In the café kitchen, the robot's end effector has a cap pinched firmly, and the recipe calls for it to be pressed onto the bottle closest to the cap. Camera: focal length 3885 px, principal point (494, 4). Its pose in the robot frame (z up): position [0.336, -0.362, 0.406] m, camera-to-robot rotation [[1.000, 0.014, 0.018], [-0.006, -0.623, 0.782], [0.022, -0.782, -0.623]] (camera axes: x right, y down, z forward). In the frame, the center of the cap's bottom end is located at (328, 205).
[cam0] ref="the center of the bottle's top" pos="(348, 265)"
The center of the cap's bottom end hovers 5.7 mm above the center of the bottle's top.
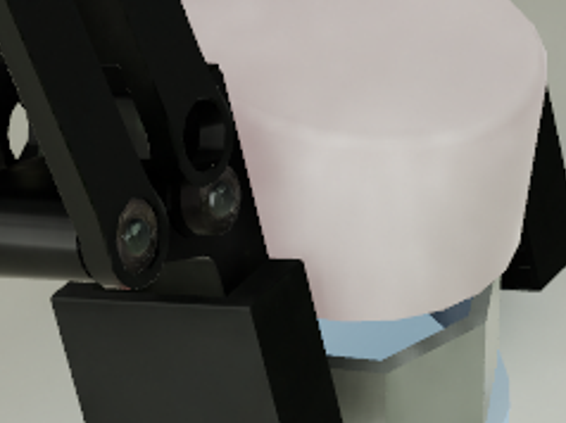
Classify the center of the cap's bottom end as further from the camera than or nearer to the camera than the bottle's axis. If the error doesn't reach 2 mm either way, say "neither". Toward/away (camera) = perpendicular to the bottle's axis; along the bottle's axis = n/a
neither

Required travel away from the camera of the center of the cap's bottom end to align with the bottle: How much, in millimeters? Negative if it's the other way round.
-0.6

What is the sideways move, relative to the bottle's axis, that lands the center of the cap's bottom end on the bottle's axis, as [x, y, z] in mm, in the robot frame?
[1.5, -0.5, 0.0]

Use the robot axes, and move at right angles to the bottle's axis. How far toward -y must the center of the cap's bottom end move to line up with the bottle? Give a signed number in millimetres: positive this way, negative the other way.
0.5

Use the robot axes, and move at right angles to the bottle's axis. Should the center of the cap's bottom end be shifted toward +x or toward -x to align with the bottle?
+x

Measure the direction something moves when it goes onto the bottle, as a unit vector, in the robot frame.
[0.00, 0.00, -1.00]

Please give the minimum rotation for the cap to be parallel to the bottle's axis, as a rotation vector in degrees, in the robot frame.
[7, -7, 0]

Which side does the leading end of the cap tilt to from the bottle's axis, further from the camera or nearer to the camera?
Nearer

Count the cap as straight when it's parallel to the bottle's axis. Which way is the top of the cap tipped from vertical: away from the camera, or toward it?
away

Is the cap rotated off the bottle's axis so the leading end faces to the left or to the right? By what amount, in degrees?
7° left

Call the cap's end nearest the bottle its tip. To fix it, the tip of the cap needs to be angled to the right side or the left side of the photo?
It needs to be angled to the right side.
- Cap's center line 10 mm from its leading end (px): (344, 97)
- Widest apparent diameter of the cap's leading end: 388 px
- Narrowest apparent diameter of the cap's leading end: 217 px
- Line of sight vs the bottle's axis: 48°
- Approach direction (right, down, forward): [-0.02, 0.78, 0.62]
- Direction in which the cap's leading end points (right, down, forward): [-0.14, 0.85, 0.51]
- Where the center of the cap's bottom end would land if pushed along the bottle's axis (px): (328, 260)
